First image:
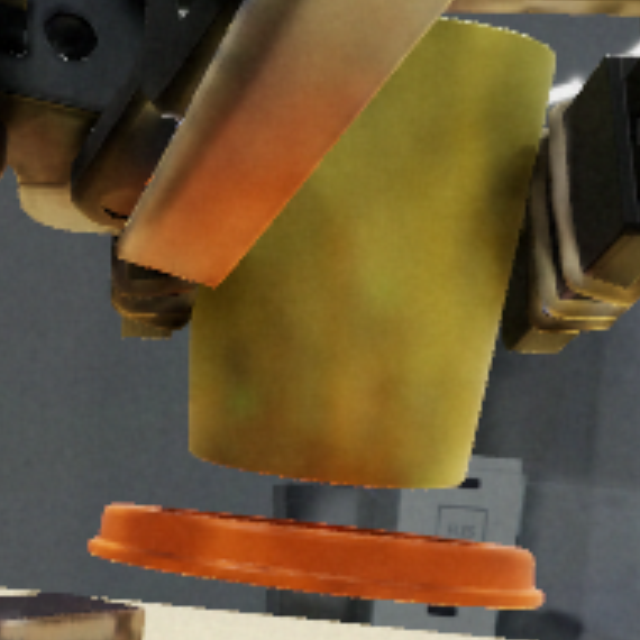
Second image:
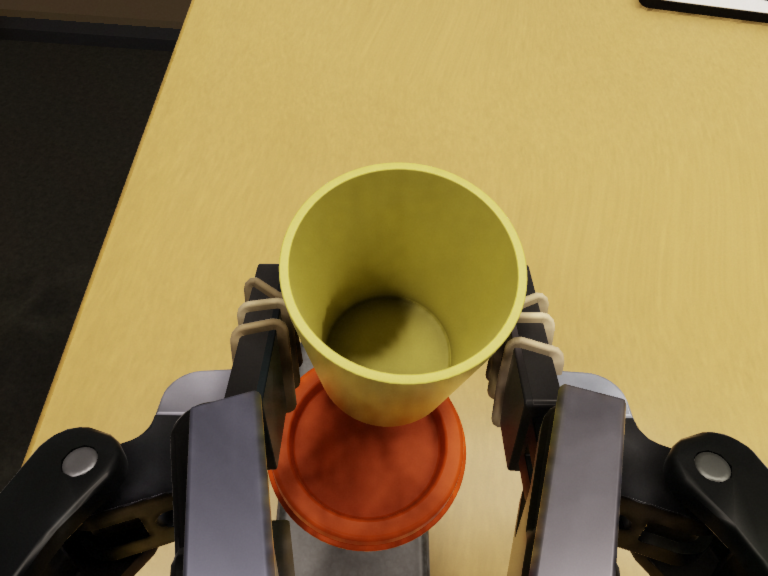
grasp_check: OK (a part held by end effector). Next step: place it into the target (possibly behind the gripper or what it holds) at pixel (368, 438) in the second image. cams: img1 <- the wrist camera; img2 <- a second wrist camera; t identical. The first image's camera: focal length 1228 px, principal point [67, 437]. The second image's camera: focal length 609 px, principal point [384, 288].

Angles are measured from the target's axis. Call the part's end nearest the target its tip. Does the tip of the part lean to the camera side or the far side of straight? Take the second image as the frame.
It leans to the far side, by 8°.

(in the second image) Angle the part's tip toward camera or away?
toward

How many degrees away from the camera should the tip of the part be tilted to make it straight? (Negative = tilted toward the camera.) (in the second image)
-8°

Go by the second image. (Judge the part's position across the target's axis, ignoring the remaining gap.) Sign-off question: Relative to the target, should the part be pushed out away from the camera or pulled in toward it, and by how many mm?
In toward the camera, 19.2 mm

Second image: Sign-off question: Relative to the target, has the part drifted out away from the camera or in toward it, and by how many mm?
Out away from the camera, 19.2 mm

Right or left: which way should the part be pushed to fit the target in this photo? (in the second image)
It should be pushed to the left.

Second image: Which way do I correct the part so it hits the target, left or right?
left

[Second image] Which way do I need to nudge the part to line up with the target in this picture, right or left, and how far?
Left, 2.2 mm
